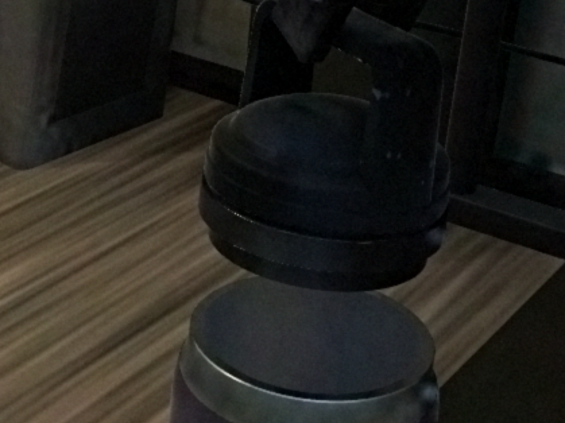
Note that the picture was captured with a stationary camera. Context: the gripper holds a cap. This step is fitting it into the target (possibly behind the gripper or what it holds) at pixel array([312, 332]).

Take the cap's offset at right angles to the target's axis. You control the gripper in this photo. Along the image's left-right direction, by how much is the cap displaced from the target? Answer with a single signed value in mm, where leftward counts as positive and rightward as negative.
+1.9 mm

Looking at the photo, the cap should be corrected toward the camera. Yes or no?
Yes

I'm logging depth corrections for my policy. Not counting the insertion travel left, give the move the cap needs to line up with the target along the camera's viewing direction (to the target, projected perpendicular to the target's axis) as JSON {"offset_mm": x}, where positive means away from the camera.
{"offset_mm": -8.7}

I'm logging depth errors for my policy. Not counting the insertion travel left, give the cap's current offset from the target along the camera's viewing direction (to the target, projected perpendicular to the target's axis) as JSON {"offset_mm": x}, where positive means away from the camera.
{"offset_mm": 8.7}

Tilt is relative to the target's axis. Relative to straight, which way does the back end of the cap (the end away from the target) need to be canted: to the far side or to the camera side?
Camera side
